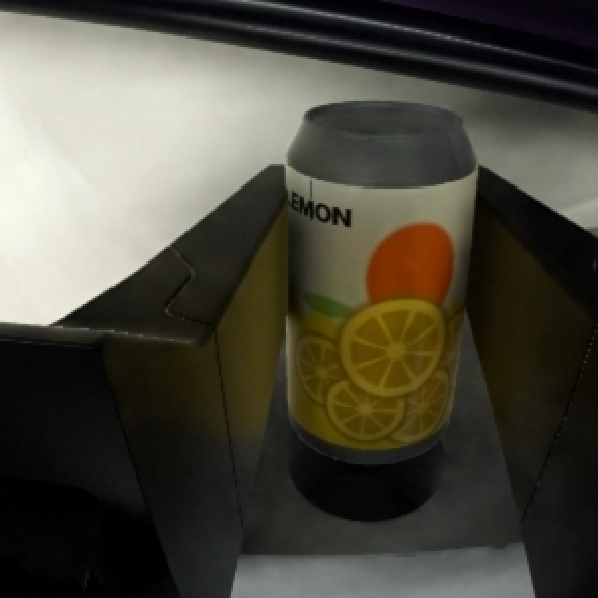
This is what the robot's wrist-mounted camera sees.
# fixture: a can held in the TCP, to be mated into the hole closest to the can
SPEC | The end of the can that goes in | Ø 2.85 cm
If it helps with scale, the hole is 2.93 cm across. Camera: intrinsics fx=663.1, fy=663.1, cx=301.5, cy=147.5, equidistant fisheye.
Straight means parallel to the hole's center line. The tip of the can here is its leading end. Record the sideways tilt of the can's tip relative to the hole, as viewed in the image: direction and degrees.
Right, 2°

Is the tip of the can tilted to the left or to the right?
The tip is tilted to the right.

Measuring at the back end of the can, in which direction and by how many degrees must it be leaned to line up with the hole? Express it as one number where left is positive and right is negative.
-2°

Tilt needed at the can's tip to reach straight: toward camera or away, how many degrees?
Away, 12°

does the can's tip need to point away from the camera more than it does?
yes

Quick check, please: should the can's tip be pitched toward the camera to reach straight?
No

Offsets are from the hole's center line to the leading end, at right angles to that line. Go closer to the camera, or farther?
Closer.

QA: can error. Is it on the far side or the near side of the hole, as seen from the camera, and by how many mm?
Far side, 1.8 mm
